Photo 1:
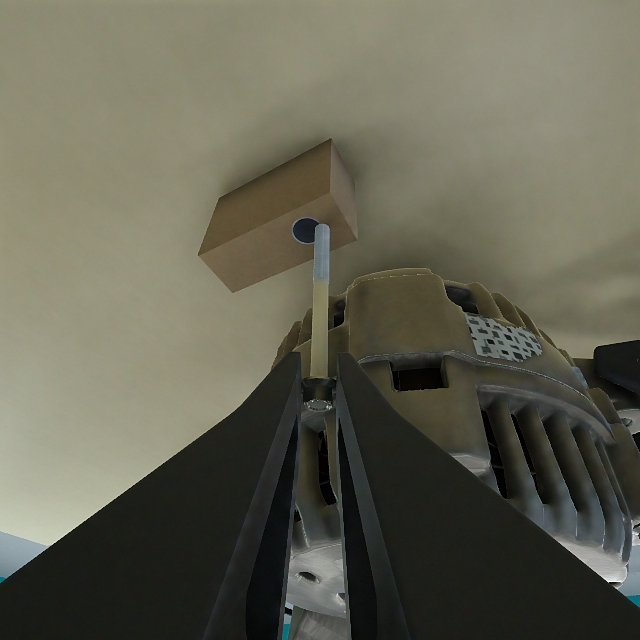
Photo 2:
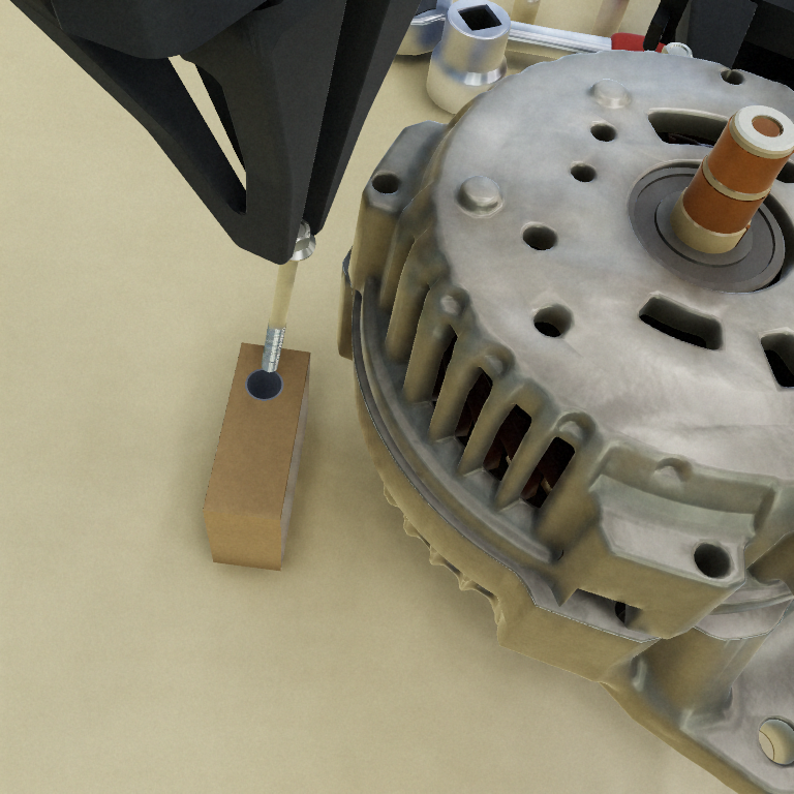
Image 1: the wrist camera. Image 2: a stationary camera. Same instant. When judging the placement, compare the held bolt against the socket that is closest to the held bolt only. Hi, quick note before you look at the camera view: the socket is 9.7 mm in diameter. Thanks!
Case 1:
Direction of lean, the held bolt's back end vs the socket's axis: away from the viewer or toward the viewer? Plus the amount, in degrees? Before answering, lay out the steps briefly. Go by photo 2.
If it were straight, the held bolt would be seen about 33° from end-on
It's seen about 29° from end-on
Its back end leans 33 - 29 = 4° toward the viewer, so its leading end points away from the viewer
So: 4° toward
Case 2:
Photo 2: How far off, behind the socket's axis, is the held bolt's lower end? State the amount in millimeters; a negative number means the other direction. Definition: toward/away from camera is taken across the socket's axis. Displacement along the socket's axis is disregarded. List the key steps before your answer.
Photo 2: leading end at (269, 366), socket at (264, 384)
Photo 1: leading end at (322, 228), socket at (307, 230)
Let g be the gap along the axis, d the offset away from photo 2's camera, and s the offset to the right in photo 2
s ≈ 1.6 mm
In photo 2 it looks 5.2 mm out along the axis: 0.52 g + 0.85 d - 0.01 s = 5.2
In photo 1 it looks -1.4 mm out along the axis: 0.56 g - 0.59 d + 0.58 s = -1.4
Solving: g = 1.4 mm, d = 5.3 mm
So: 5.3
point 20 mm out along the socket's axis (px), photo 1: (304, 268)
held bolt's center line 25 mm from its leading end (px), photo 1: (321, 284)
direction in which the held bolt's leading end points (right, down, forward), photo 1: [0.02, -0.79, 0.61]
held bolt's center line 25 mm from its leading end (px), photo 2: (278, 320)
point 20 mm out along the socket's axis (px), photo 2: (263, 344)
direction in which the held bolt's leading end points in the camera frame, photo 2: [-0.22, 0.45, 0.87]
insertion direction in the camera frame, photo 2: [-0.12, 0.51, 0.85]
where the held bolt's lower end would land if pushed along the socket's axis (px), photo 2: (269, 368)
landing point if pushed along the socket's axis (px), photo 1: (322, 225)
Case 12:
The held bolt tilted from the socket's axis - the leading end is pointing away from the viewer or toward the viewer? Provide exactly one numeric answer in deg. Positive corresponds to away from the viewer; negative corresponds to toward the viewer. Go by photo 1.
-7
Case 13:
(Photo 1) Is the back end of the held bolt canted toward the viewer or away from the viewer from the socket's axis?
away
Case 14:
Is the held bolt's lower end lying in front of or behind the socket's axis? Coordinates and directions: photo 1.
in front
